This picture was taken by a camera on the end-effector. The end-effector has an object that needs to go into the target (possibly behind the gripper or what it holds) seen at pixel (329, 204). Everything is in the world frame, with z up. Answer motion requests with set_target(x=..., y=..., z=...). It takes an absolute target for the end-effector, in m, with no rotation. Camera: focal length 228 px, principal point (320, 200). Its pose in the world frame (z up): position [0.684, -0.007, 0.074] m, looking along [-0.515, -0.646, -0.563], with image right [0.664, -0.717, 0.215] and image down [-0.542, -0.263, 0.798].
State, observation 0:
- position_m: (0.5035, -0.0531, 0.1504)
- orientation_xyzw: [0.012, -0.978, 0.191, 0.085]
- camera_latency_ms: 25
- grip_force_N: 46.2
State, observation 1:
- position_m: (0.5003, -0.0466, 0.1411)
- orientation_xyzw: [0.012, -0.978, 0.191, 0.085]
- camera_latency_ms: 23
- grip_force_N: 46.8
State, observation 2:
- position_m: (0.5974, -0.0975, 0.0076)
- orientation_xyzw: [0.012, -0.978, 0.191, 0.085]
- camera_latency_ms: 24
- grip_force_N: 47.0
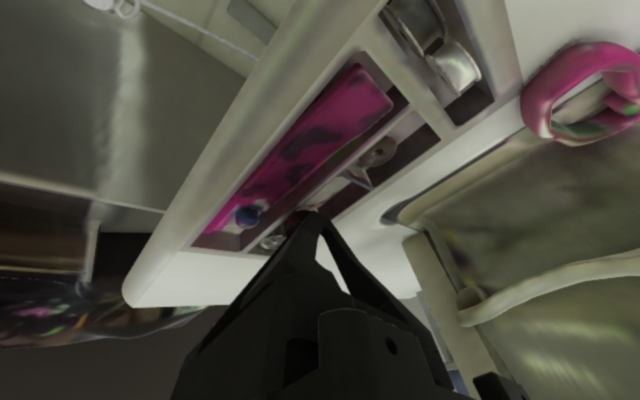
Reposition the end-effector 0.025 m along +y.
set_target(x=0.5974, y=-0.0725, z=0.0076)

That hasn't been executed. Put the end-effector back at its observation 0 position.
set_target(x=0.5035, y=-0.0531, z=0.1504)
